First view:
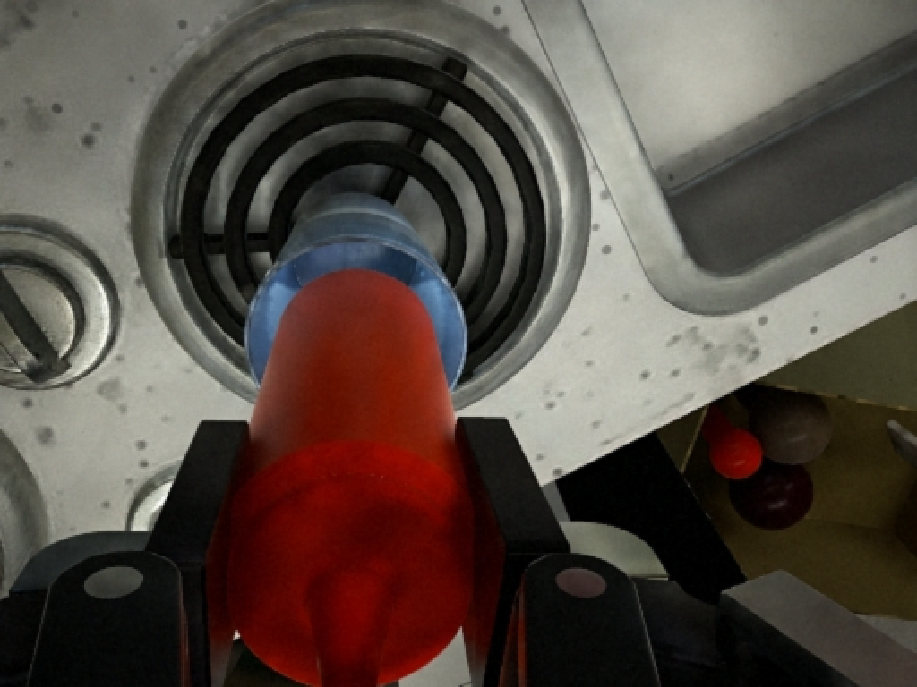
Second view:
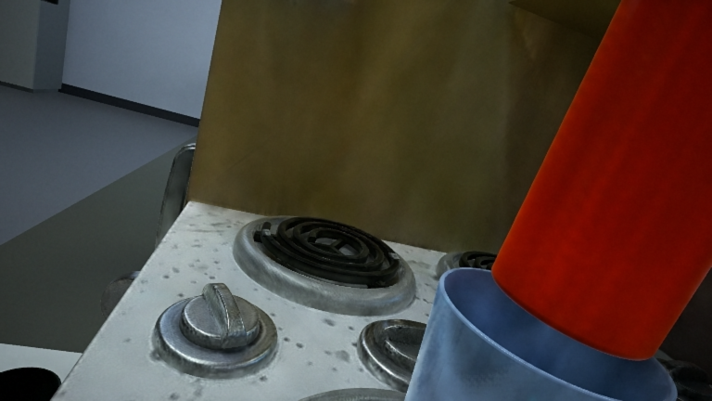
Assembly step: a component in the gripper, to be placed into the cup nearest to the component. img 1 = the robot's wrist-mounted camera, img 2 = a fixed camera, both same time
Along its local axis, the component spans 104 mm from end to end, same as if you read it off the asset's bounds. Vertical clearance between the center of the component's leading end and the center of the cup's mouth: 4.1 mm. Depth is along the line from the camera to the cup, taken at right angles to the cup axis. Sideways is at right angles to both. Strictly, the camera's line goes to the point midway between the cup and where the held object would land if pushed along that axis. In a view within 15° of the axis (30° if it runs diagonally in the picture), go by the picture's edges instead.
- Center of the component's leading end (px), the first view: [356, 342]
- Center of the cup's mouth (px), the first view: [357, 343]
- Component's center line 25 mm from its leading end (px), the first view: [355, 388]
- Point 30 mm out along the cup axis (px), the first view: [358, 409]
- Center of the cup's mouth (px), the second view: [545, 322]
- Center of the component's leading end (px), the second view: [562, 309]
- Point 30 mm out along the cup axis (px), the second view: [603, 193]
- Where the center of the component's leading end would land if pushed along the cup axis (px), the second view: [555, 325]
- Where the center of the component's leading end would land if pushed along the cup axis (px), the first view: [356, 334]
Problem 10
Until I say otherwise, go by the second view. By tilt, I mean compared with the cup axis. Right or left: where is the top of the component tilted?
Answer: right
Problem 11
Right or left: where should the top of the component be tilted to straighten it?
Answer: left
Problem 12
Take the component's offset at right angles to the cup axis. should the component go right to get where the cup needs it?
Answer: no
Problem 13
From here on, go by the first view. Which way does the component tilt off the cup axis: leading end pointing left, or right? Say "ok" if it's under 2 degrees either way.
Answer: ok
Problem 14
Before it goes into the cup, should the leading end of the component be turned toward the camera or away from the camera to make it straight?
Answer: toward
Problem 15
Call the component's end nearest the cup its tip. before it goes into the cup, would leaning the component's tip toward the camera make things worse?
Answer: no
